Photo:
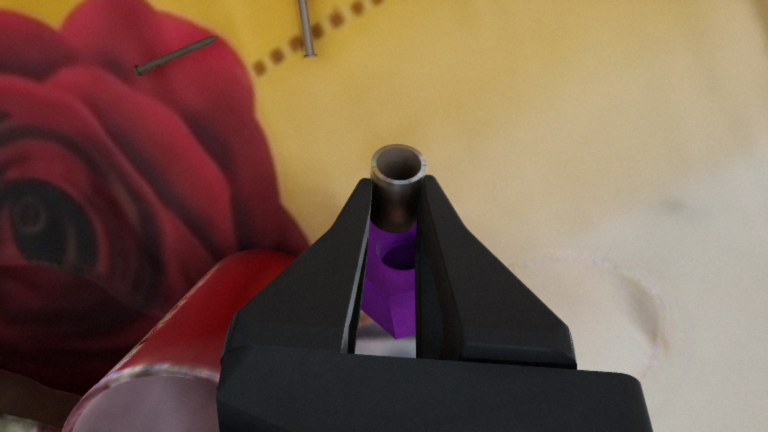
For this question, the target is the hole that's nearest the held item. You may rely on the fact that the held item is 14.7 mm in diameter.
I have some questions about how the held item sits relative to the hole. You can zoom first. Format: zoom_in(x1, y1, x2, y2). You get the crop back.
zoom_in(320, 120, 480, 280)
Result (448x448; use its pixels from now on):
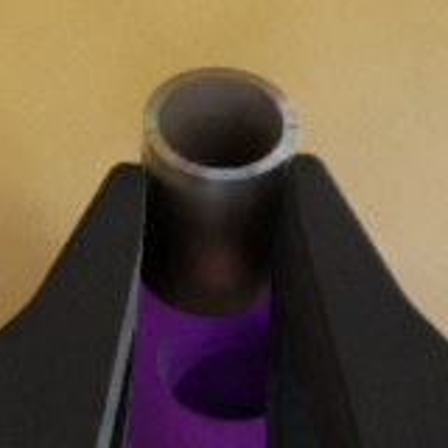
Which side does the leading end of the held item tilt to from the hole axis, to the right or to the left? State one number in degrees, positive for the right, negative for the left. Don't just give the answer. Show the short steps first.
Leading end at (208, 259)
10 mm back along its center line: (214, 193)
If it were straight, that would be at (198, 195)
The difference has a component of 15.5 px to the right
At about 10.26 px/mm, that's 15.5 / 10.26 = 1.5 mm
Its rear end leans asin(1.5 / 10) = 9° that way, so its leading end points to the left
Answer: -9
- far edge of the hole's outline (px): (229, 289)
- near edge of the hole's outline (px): (248, 419)
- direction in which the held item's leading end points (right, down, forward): [-0.05, 0.64, 0.77]
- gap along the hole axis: 16.5 mm
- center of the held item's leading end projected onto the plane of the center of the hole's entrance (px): (222, 355)
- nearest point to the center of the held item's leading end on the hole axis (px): (225, 257)
